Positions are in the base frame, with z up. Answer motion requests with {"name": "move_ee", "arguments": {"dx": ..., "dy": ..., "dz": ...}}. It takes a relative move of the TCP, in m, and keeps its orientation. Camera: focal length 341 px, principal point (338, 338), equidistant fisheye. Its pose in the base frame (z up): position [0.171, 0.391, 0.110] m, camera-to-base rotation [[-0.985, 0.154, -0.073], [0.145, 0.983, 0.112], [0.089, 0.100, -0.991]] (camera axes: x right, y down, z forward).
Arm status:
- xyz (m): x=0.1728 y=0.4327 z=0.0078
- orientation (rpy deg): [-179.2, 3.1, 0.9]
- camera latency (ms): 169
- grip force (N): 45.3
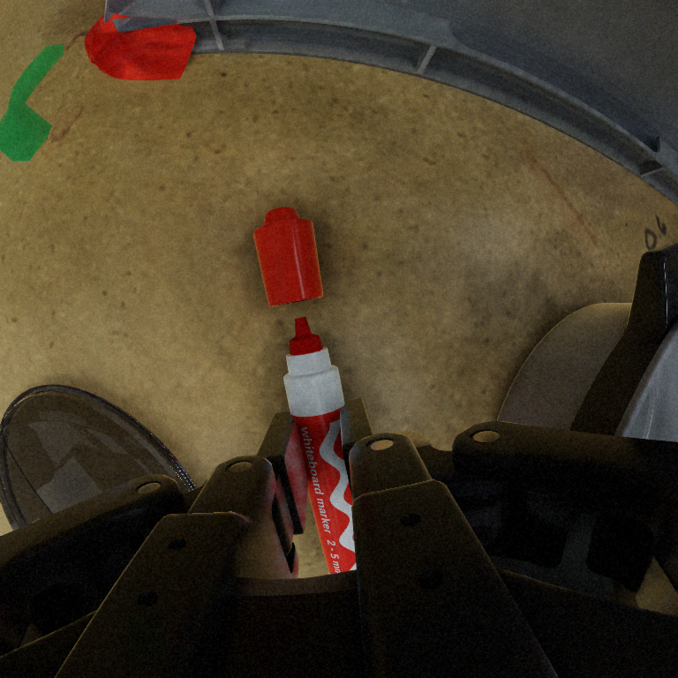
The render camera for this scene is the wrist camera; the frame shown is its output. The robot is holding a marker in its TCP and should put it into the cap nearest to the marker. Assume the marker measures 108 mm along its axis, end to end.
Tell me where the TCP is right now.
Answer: x=0.1728 y=0.4327 z=0.0078
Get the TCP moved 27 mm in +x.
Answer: {"name": "move_ee", "arguments": {"dx": 0.0270, "dy": 0.0000, "dz": 0.0000}}
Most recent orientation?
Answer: [-179.2, 3.1, 0.9]
